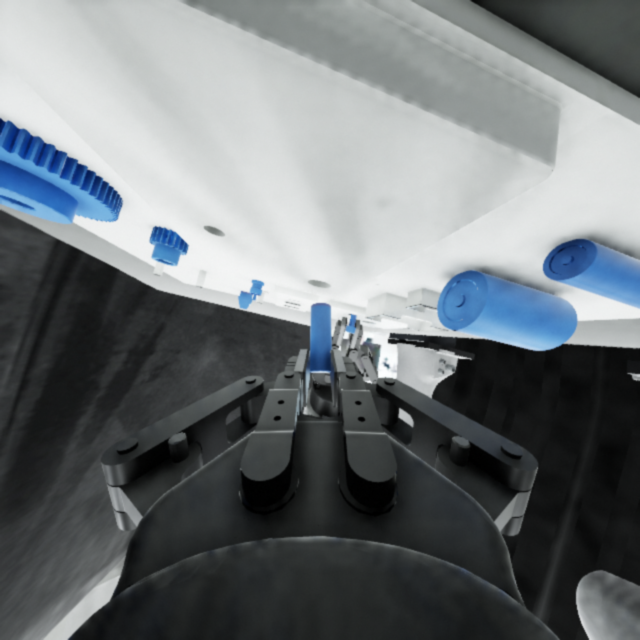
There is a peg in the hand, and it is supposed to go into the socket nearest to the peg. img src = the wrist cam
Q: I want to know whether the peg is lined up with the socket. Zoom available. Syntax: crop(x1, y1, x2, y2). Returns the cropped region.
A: crop(270, 260, 390, 380)
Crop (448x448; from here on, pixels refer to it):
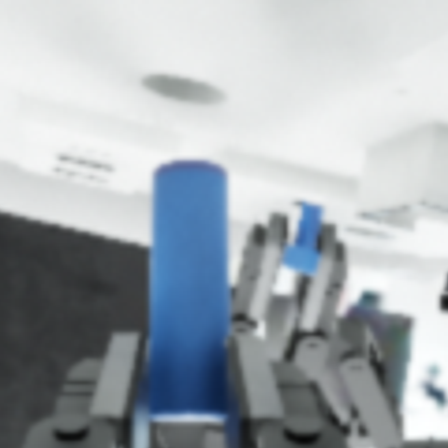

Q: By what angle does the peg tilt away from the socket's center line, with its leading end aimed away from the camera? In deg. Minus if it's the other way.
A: +12

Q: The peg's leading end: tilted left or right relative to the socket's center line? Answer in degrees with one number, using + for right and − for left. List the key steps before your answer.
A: Leading end at (190, 172)
50 mm back along its center line: (189, 417)
If it were straight, that would be at (140, 411)
The difference has a component of 46.5 px right
At about 5.07 px/mm, that's 46.5 / 5.07 = 9.2 mm
Its back end leans asin(9.2 / 50) = 11° that way, so its leading end points left
Answer: -11
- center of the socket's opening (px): (184, 90)
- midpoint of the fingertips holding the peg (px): (187, 397)
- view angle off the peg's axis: 69°
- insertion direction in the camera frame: [0.20, -0.97, 0.10]
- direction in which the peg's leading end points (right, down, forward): [0.00, -0.95, 0.30]

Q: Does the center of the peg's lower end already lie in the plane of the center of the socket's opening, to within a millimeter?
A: no
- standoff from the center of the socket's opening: 12.1 mm
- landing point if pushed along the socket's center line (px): (201, 116)
